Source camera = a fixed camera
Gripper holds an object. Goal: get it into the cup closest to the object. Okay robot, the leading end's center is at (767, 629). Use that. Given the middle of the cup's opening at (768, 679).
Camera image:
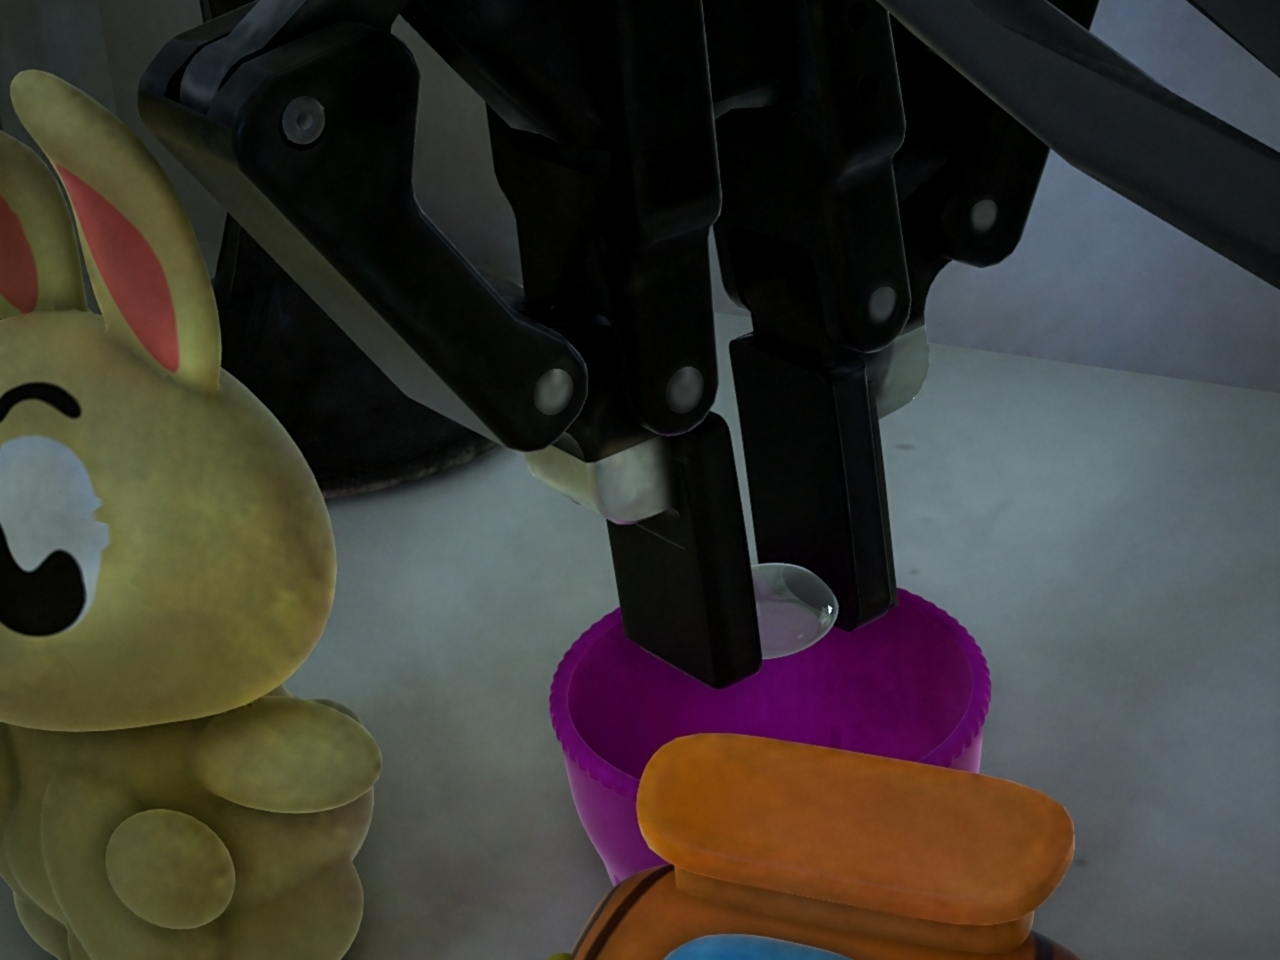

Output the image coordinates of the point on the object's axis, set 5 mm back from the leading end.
(763, 597)

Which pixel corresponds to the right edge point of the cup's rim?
(971, 669)

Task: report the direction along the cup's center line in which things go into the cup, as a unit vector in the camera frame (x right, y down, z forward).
[0.07, 0.87, 0.49]

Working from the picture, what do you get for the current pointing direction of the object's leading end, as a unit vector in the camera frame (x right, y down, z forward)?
[0.13, 0.88, 0.45]

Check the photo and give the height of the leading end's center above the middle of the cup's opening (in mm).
8.2 mm

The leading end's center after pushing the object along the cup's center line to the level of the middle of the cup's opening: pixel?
(770, 680)

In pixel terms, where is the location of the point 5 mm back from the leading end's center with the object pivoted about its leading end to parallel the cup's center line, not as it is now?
(765, 597)

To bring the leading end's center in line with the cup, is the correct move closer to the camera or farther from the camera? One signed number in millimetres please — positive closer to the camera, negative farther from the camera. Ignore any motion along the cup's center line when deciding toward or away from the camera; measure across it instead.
-0.3

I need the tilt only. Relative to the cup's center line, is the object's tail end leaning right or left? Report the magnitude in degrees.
left, 3 degrees

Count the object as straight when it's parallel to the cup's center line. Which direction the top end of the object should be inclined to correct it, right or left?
It should be inclined to the right.

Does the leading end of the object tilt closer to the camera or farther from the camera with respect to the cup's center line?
closer

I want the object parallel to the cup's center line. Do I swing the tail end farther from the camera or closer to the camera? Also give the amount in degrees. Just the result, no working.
closer, 2 degrees
